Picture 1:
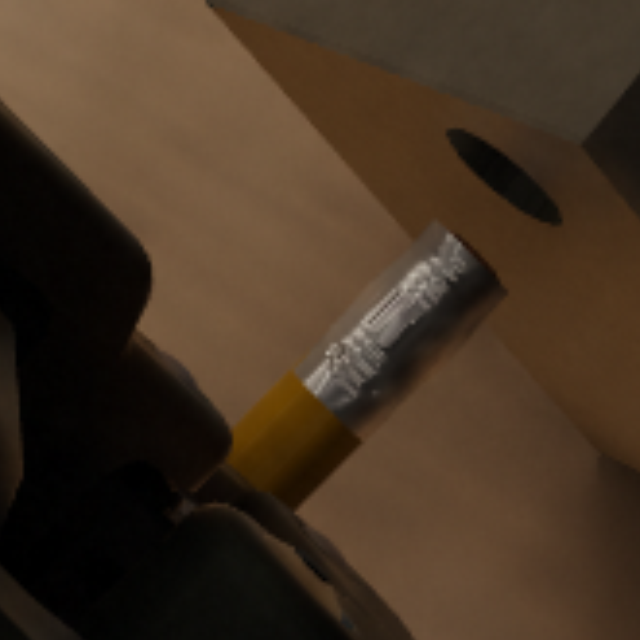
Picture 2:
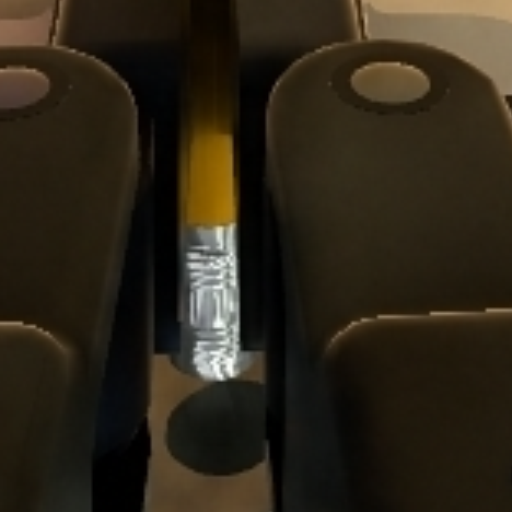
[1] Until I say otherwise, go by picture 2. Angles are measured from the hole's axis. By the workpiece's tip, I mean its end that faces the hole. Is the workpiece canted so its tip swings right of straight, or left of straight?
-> Left
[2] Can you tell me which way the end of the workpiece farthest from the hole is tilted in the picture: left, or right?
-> Right
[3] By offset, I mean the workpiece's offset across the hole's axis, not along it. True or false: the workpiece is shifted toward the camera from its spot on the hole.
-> False
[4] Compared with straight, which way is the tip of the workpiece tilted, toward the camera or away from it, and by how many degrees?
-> Toward the camera, 6°
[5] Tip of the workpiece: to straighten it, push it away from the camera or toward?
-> Away
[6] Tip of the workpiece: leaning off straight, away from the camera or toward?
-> Toward
